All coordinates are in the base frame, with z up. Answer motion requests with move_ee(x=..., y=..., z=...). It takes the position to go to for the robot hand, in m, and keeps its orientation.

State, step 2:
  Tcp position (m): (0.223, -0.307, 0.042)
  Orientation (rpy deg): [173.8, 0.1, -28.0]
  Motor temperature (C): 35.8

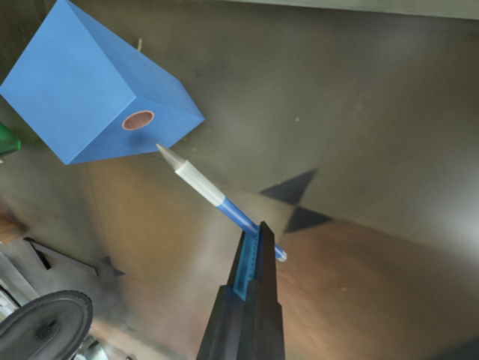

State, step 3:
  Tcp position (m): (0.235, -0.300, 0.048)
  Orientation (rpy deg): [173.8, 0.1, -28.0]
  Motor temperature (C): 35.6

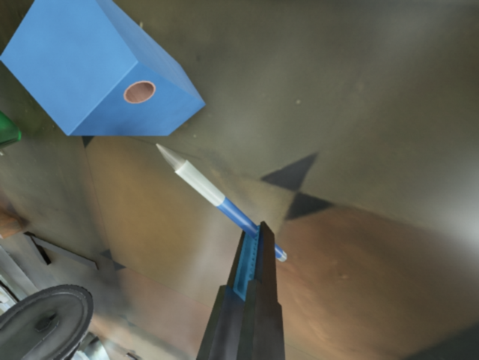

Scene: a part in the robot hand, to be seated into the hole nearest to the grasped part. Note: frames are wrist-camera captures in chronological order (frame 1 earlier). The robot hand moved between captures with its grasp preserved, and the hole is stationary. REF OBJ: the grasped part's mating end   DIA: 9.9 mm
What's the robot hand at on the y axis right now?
-0.300 m

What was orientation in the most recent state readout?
[173.8, 0.1, -28.0]
